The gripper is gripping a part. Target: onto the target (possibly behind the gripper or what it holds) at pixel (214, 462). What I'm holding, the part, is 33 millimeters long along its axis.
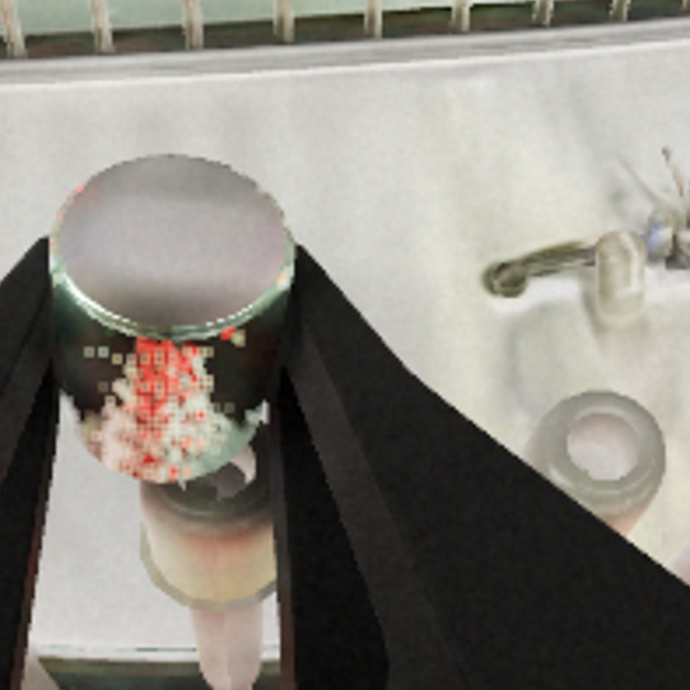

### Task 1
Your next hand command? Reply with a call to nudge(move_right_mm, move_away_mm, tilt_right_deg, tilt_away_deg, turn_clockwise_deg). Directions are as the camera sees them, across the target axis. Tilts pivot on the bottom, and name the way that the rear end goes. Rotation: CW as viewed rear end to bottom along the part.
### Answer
nudge(5.3, -9.0, -6, 1, 0)
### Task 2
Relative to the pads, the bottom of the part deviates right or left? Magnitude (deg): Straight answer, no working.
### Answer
0 deg
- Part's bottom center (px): (163, 394)
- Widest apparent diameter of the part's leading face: 199 px
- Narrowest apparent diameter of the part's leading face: 166 px
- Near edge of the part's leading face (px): (173, 481)
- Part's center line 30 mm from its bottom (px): (172, 248)
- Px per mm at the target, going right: 8.0
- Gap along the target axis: 4.0 mm
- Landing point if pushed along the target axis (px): (166, 409)
